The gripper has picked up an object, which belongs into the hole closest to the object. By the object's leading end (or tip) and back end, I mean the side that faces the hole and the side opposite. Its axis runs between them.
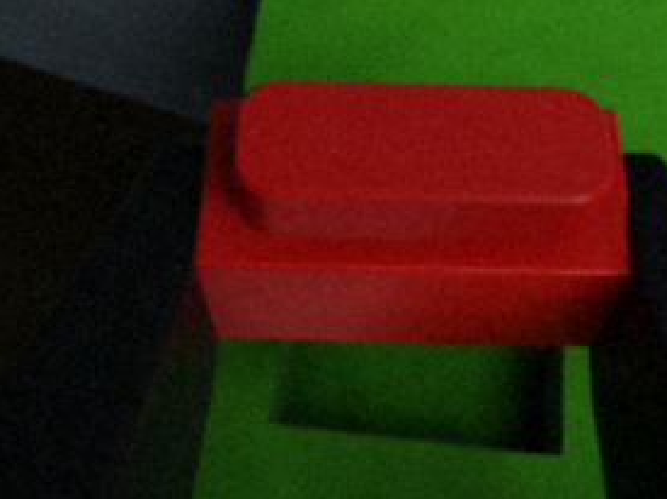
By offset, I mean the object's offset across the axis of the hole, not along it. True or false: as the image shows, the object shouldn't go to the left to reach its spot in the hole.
True
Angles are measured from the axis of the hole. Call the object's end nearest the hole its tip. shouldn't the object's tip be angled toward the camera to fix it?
no
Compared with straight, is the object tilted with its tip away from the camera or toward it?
It's tilted with its tip toward the camera.
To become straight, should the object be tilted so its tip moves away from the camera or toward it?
It should be tilted so its tip moves away from the camera.
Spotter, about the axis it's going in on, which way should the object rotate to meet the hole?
Clockwise
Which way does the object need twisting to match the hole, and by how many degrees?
Clockwise, 5°
